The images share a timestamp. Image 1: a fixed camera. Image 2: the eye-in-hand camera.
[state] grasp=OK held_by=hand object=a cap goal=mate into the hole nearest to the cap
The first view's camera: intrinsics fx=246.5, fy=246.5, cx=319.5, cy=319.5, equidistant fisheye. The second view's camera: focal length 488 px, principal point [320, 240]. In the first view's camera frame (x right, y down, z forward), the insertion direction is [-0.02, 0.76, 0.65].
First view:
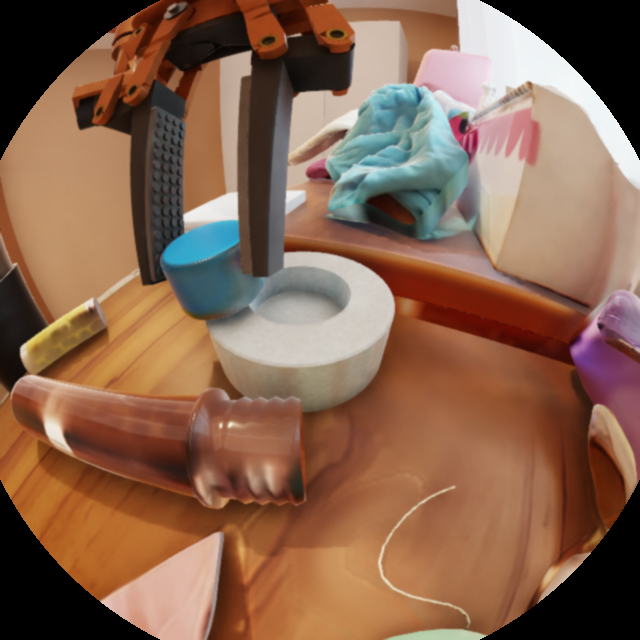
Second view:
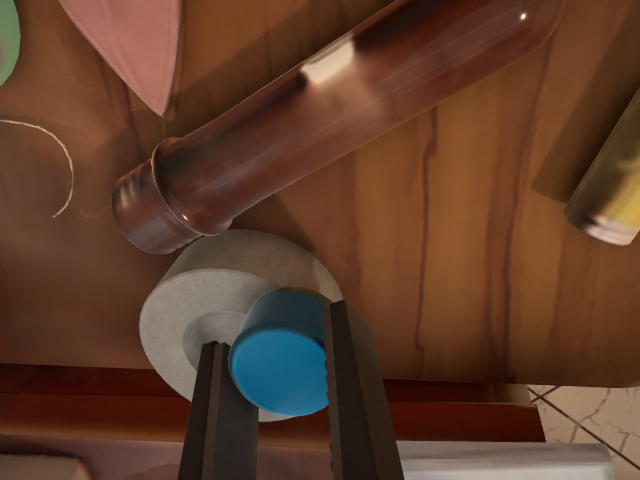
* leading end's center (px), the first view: [221, 289]
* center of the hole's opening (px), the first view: [298, 290]
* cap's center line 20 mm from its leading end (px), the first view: [204, 240]
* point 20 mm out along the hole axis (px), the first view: [297, 238]
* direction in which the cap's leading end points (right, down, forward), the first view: [0.05, 0.70, 0.71]
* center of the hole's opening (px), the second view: [235, 354]
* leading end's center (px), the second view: [297, 330]
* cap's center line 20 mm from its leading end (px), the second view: [283, 372]
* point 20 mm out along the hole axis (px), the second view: [214, 400]
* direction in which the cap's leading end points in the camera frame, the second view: [0.15, -0.42, 0.90]
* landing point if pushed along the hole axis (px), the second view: [299, 324]
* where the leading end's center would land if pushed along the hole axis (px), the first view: [223, 296]

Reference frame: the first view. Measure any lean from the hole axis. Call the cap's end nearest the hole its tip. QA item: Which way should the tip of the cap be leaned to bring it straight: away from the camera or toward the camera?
The tip should be leaned 4° toward the camera.

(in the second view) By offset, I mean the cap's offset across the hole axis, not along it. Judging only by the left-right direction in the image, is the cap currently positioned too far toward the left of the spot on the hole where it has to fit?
No

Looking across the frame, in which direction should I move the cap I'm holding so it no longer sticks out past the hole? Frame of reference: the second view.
To the left.
